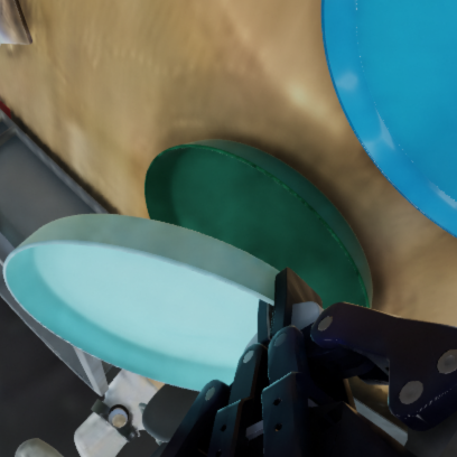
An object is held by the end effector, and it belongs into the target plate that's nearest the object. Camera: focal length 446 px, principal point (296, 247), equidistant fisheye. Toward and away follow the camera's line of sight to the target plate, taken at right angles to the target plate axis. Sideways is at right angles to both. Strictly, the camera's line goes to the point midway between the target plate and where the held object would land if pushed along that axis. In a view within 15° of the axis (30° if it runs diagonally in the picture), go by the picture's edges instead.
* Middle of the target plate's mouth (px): (244, 265)
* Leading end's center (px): (173, 307)
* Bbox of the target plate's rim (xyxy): [145, 148, 366, 354]
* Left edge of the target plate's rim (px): (147, 174)
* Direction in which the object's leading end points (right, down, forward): [0.15, -0.82, 0.55]
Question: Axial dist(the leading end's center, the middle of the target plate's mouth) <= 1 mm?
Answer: No
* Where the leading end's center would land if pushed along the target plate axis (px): (240, 235)
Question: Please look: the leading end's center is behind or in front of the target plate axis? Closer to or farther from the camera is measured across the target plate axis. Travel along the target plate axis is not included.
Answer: In front
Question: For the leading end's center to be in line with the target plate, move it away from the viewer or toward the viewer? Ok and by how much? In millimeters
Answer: 26 mm away
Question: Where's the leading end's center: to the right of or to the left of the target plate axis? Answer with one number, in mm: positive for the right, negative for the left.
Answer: -15
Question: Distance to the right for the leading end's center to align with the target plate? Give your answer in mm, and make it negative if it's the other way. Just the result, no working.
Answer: 15
